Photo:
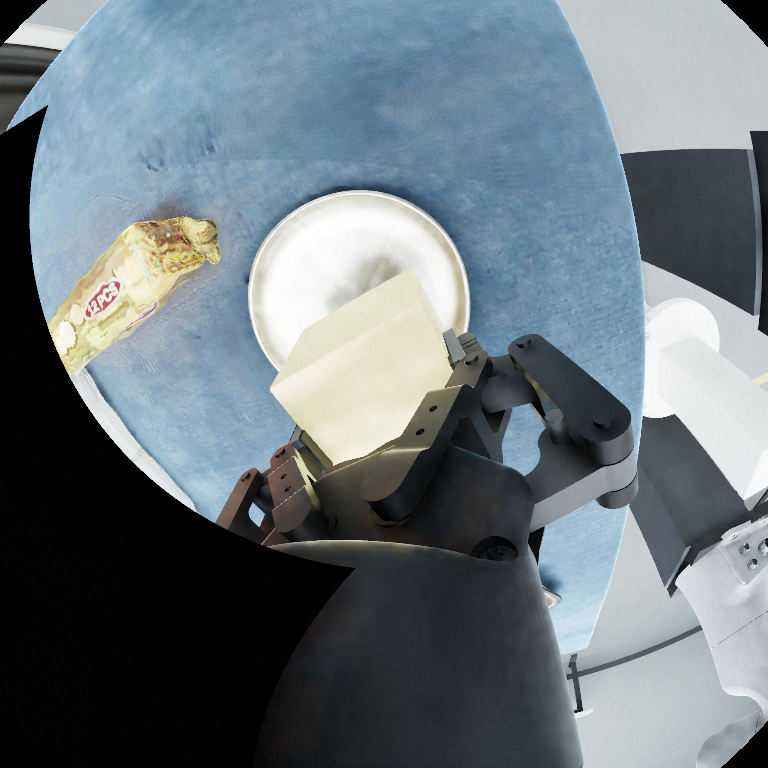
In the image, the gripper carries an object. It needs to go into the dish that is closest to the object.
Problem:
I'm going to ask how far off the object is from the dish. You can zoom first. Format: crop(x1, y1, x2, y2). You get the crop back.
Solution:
crop(190, 180, 620, 610)
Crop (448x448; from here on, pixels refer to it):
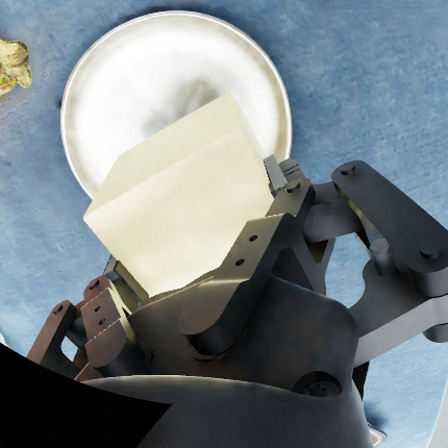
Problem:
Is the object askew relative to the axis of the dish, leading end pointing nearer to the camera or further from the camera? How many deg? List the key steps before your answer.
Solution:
Leading end at [204, 175]
50 mm back along its center line: [204, 221]
If it were straight, that would be at [195, 223]
The difference has a component of 3.9 px nearer to the camera
At about 1.94 px/mm, that's 3.9 / 1.94 = 2.0 mm
Its rear end leans asin(2.0 / 50) = 2° that way, so its leading end points further from the camera
Final answer: Further, 2°
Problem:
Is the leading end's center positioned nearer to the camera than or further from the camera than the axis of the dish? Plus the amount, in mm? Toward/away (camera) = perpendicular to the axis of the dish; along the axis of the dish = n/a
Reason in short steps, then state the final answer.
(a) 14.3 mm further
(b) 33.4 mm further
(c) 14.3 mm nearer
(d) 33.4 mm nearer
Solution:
Leading end at [204, 175], dish at [172, 136]
Gap along the axis ≈ 5.9 mm
Pushed straight in, it lands at [205, 171]
Its miss has a component of 23.4 px further from the camera
Scale that way ≈ 1.64 px/mm
Offset = 23.4 / 1.64 = 14.3 mm
Final answer: a
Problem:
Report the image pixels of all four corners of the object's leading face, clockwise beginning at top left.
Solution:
[117, 156], [231, 90], [287, 195], [183, 246]
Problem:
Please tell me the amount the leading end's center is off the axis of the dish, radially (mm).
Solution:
27.9 mm
